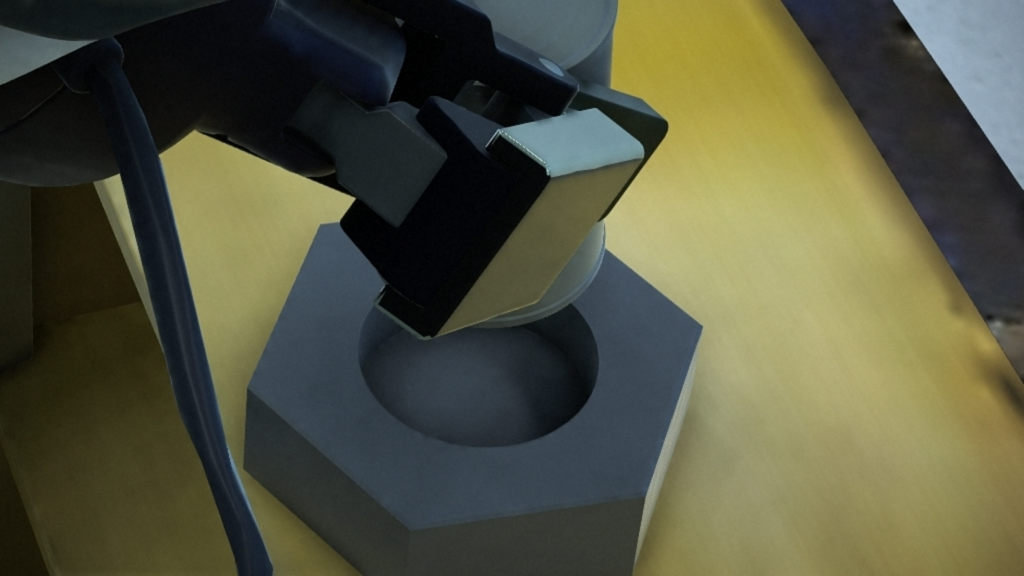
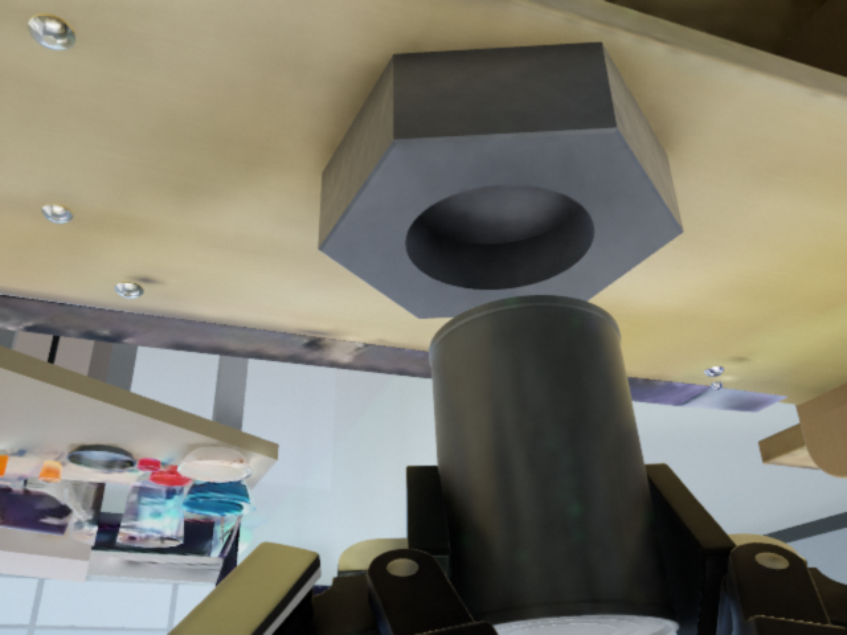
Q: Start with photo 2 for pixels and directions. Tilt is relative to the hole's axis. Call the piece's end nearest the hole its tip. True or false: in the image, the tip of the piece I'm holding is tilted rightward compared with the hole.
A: False

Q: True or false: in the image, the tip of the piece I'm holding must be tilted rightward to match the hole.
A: True

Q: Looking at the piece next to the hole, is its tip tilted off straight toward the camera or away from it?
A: Its tip is tilted off away from the camera.

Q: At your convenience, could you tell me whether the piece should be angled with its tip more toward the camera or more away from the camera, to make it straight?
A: Toward

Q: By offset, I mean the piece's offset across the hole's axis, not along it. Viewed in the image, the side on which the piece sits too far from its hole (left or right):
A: Right

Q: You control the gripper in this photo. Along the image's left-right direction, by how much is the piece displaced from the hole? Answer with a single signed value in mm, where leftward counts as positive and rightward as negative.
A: -3.6 mm

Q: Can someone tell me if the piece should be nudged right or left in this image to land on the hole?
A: It should be nudged left.

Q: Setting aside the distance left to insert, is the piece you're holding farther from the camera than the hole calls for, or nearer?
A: Farther

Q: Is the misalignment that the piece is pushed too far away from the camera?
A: Yes
